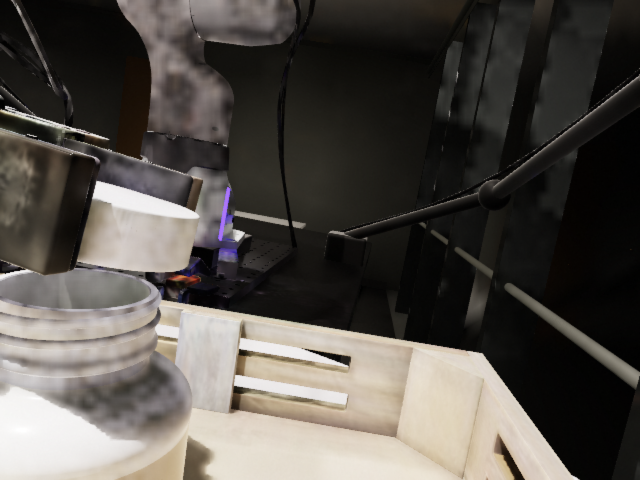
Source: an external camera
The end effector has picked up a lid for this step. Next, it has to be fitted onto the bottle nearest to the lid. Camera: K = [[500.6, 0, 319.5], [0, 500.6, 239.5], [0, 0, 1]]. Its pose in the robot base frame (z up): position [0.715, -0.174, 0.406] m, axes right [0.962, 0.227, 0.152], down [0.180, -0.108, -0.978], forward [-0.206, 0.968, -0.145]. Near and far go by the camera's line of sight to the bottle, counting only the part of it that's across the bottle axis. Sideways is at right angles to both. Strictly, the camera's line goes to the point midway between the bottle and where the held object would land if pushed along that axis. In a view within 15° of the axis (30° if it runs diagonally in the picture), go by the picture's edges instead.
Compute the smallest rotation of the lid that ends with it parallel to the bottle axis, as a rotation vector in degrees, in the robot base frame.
[5, -7, 0]
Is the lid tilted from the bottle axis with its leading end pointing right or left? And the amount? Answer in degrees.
8.4° left
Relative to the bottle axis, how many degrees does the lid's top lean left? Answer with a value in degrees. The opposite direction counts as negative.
-8.4
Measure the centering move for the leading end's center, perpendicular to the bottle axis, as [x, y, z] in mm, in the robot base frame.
[-3.6, 0.2, 0.0]
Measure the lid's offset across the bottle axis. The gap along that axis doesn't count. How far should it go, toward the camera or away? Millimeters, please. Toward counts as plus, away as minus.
-2 mm
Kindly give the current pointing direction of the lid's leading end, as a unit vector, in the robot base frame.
[-0.12, -0.09, -0.99]
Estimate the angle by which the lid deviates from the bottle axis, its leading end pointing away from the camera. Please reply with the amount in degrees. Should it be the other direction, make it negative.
-0.1
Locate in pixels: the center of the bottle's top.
[78, 287]
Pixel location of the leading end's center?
[96, 243]
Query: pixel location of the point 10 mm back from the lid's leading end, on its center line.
[107, 199]
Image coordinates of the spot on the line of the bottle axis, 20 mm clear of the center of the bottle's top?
[86, 198]
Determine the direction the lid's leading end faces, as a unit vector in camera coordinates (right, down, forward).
[-0.28, 0.96, 0.08]
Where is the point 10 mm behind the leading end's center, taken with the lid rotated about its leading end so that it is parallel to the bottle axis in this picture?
[100, 198]
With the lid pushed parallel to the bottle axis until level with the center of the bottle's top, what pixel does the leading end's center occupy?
[92, 290]
